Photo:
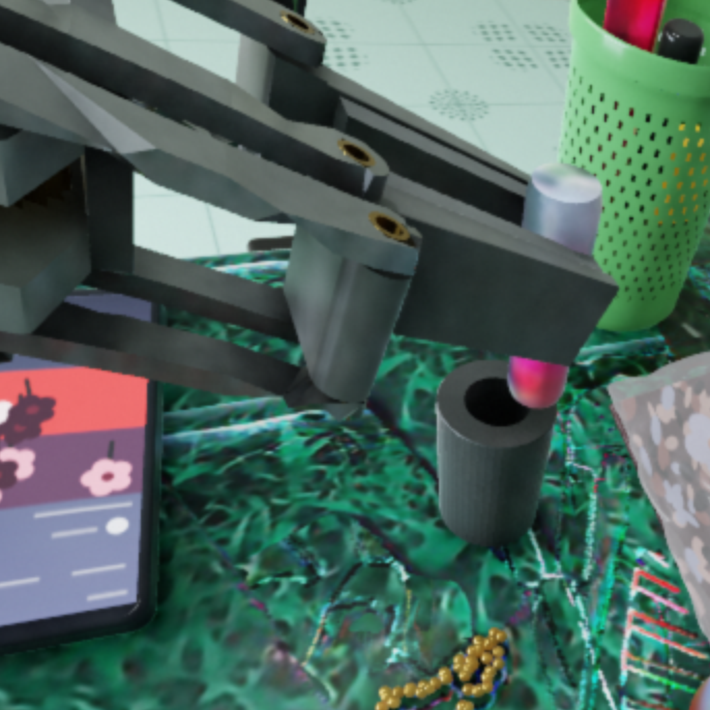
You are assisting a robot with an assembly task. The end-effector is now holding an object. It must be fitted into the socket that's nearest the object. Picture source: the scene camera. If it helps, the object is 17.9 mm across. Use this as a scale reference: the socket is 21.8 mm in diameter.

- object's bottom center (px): [535, 389]
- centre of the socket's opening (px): [497, 401]
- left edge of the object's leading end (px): [508, 385]
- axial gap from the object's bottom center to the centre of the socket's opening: 8.3 mm
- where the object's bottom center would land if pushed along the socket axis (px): [532, 409]
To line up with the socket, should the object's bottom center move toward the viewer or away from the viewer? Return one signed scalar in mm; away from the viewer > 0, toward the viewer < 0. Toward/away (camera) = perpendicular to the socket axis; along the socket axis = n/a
1.3
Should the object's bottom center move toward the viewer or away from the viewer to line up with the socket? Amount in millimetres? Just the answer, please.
1.3 mm away
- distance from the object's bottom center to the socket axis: 11.5 mm
